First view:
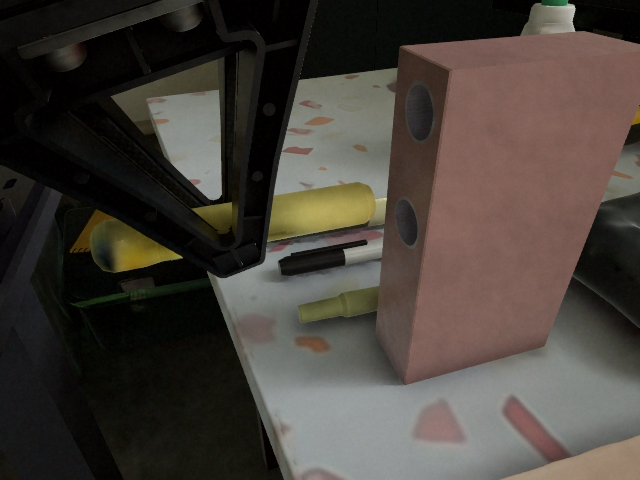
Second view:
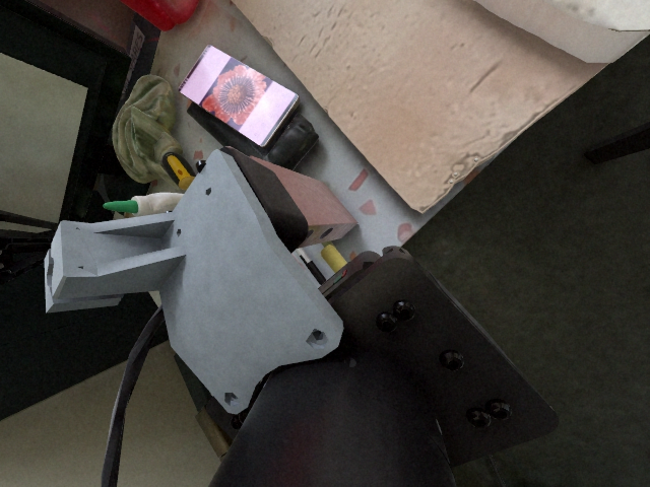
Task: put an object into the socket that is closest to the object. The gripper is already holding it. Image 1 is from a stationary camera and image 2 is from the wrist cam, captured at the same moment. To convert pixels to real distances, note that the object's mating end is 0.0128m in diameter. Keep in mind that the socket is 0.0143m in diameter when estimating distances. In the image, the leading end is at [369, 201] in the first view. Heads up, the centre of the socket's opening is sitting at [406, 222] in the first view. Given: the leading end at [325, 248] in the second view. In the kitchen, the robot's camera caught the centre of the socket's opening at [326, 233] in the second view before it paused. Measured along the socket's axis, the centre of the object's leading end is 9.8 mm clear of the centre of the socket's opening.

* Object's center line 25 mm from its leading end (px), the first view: [290, 215]
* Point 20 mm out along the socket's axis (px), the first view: [344, 234]
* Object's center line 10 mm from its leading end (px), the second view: [333, 257]
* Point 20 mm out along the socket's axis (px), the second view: [341, 252]
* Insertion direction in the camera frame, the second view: [-0.61, -0.77, 0.20]
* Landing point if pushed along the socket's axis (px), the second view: [317, 239]
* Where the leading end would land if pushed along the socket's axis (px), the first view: [398, 196]
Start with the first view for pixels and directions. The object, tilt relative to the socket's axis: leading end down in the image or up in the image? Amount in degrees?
0°
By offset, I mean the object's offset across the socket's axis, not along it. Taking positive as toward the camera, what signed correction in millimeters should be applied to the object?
+2.2 mm
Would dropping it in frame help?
Yes
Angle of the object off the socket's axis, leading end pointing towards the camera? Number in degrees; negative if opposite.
-1
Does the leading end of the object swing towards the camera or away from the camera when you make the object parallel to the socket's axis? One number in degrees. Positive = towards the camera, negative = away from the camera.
1
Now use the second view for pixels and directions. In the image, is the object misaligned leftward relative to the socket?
Yes
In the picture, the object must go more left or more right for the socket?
More right
